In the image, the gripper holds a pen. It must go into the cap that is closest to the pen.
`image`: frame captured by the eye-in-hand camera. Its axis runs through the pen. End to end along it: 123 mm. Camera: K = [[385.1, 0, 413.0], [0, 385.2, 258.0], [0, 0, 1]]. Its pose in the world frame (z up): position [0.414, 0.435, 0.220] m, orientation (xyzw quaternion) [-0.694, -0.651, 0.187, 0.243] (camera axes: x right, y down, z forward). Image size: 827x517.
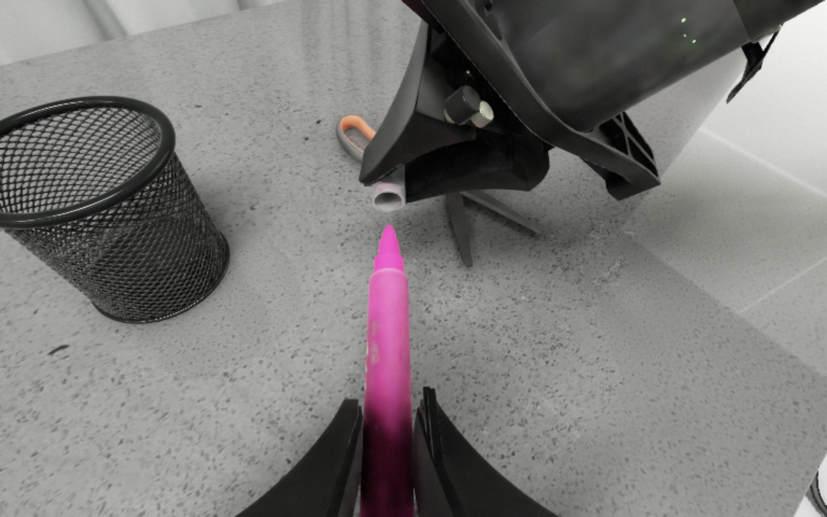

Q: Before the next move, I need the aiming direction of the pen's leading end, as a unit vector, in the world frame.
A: [-1.00, 0.05, 0.05]
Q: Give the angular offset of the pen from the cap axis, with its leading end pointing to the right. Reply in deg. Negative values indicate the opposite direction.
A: 0
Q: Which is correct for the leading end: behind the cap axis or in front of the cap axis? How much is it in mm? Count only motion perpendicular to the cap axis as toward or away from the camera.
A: in front, 5.2 mm
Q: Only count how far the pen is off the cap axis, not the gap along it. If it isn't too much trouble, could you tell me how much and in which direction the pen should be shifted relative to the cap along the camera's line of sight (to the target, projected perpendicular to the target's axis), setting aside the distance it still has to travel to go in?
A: 5.2 mm away from the camera
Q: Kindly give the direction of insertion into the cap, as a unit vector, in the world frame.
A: [-1.00, 0.05, 0.04]
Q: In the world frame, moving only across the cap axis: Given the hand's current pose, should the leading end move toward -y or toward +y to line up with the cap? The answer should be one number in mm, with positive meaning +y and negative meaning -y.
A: -0.4
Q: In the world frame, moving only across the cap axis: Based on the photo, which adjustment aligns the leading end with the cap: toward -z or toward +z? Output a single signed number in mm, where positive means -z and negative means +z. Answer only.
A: 5.2
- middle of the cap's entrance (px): (388, 201)
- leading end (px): (389, 225)
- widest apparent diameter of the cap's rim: 27 px
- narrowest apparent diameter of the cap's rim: 19 px
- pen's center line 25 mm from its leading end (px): (388, 277)
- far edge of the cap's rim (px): (388, 210)
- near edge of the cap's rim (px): (388, 192)
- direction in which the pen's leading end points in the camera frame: [-0.03, -0.84, 0.54]
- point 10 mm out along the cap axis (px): (388, 218)
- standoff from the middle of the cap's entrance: 17.9 mm
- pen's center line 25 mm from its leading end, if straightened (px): (388, 277)
